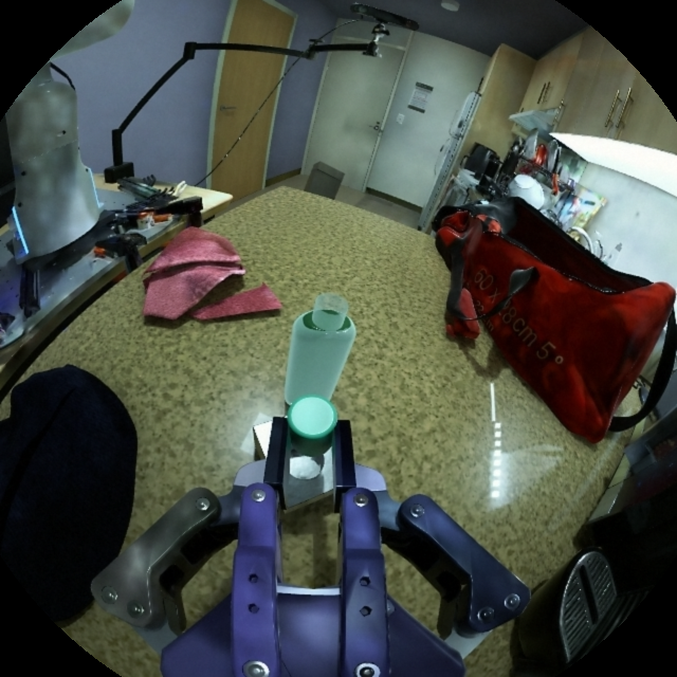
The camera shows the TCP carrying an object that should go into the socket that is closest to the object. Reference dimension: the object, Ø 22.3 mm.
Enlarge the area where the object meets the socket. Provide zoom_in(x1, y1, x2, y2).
zoom_in(270, 400, 380, 510)
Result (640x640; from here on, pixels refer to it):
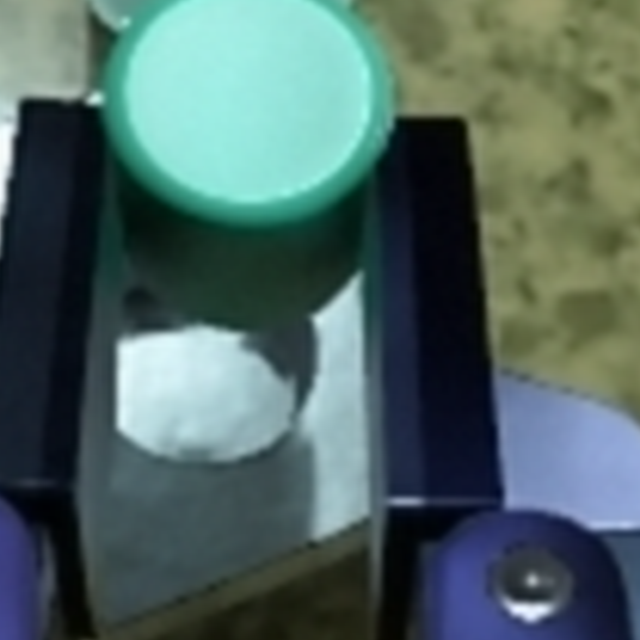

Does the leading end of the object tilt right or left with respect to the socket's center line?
Right

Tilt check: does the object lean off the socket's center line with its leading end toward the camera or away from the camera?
Away

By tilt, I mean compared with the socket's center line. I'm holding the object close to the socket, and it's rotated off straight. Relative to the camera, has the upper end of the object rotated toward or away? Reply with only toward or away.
toward

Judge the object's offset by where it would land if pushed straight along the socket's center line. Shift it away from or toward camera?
Toward

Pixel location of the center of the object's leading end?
[245, 216]

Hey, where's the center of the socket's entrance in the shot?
[199, 346]

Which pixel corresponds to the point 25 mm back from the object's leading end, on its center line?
[246, 91]

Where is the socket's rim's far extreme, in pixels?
[239, 244]

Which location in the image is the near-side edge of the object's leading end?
[202, 327]

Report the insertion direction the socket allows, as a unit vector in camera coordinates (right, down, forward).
[-0.22, 0.66, 0.71]

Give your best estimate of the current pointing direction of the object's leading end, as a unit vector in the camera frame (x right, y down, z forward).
[-0.08, 0.68, 0.73]

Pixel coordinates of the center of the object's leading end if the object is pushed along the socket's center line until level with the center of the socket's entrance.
[199, 332]
